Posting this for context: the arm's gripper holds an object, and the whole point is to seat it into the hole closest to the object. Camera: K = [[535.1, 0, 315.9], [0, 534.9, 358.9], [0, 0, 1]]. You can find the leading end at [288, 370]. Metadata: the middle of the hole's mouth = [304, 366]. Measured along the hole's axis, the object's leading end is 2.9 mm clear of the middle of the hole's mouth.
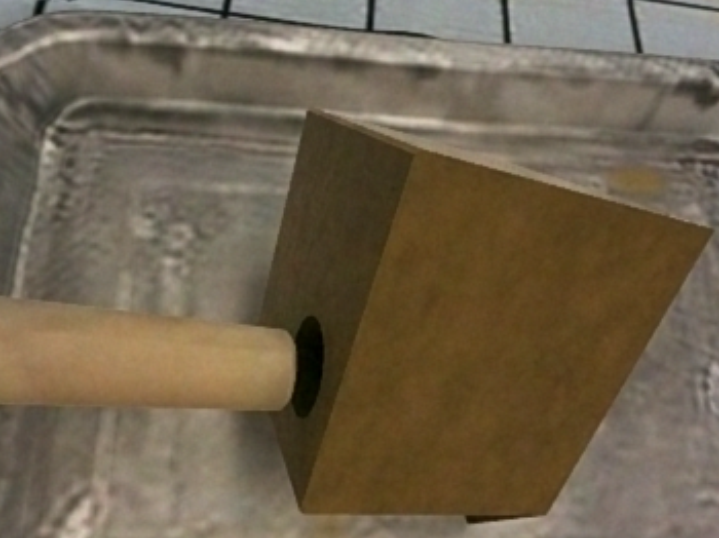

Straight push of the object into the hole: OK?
No. Tilt the object's tail end 4° to the near side, pivoting on its leading end. Shift the object 0.8 mm toward the top of the picture and 1.4 mm to the far side. Then push it straight in.
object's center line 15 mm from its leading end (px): [182, 362]
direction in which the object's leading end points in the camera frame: [0.96, 0.08, 0.27]
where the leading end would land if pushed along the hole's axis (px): [307, 372]
